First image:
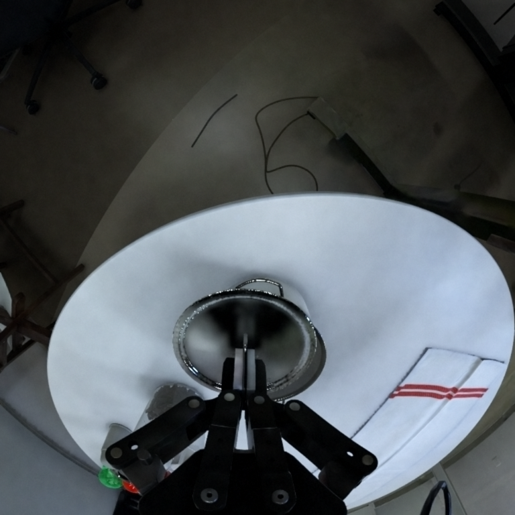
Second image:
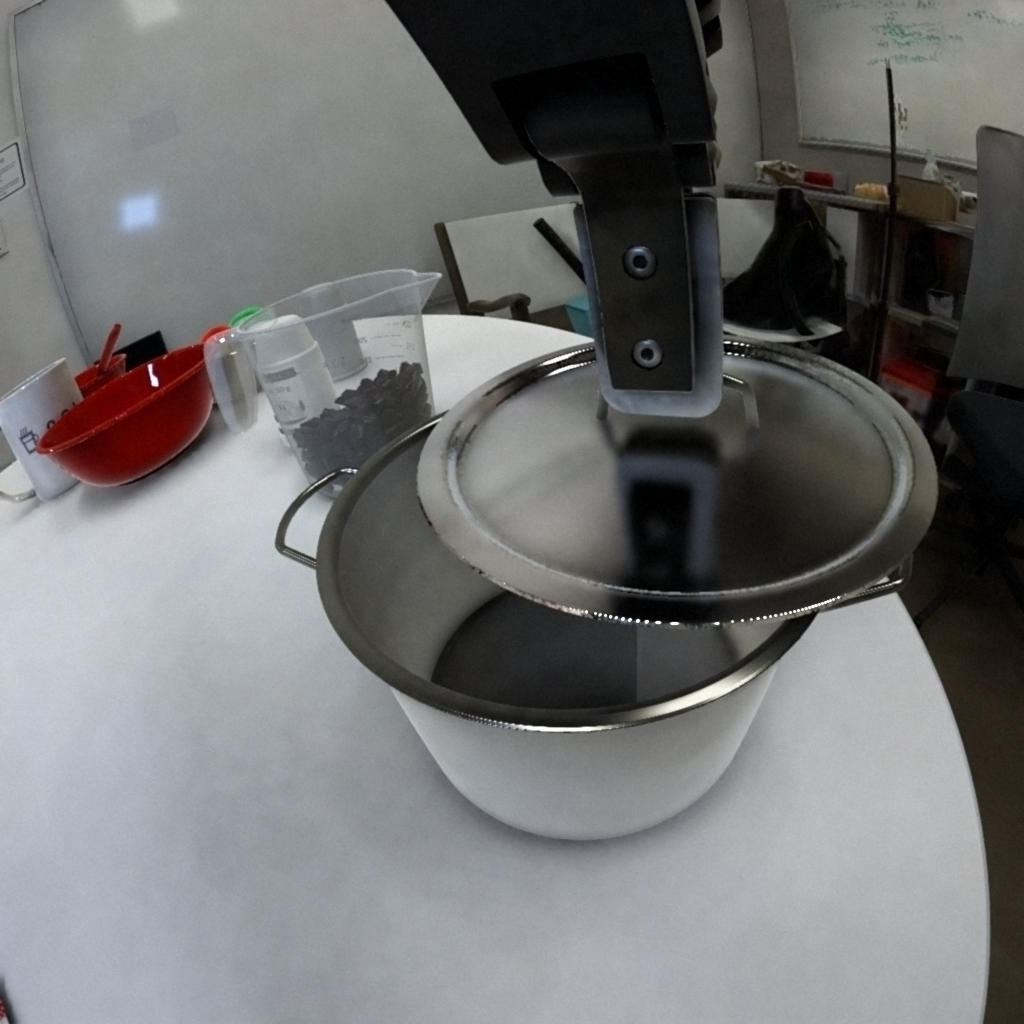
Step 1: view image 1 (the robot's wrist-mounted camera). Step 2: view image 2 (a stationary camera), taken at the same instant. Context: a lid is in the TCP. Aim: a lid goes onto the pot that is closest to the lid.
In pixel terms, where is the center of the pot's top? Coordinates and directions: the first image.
[263, 364]
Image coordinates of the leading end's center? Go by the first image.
[244, 349]
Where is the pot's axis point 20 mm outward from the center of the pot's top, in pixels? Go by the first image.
[264, 382]
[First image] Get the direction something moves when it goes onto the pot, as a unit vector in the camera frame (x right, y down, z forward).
[-0.02, -0.31, 0.95]
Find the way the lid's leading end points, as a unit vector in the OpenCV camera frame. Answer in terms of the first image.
[-0.02, -0.36, 0.93]
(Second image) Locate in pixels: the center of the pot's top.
[571, 485]
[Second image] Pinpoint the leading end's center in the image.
[676, 431]
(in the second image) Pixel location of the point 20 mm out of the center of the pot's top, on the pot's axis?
[562, 384]
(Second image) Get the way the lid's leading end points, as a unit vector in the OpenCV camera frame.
[0.19, 0.78, 0.59]
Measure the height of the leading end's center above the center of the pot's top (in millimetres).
4.7 mm
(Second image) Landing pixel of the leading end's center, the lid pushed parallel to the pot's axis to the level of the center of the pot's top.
[675, 451]
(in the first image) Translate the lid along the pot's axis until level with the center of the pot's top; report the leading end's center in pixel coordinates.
[244, 345]
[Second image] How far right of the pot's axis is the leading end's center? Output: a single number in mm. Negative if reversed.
20.0
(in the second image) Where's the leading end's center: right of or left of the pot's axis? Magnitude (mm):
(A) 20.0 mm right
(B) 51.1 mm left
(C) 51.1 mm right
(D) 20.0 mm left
A
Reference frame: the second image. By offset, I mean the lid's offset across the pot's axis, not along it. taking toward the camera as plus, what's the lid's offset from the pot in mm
-11.6 mm
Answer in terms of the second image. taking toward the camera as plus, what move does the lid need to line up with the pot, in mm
+11.6 mm
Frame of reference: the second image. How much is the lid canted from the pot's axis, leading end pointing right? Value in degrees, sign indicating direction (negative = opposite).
3
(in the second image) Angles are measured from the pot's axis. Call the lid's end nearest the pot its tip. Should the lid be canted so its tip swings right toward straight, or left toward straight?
Left
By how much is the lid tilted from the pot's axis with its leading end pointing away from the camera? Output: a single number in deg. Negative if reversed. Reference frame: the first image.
-3
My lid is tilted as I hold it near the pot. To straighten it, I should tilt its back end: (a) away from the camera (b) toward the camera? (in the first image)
b
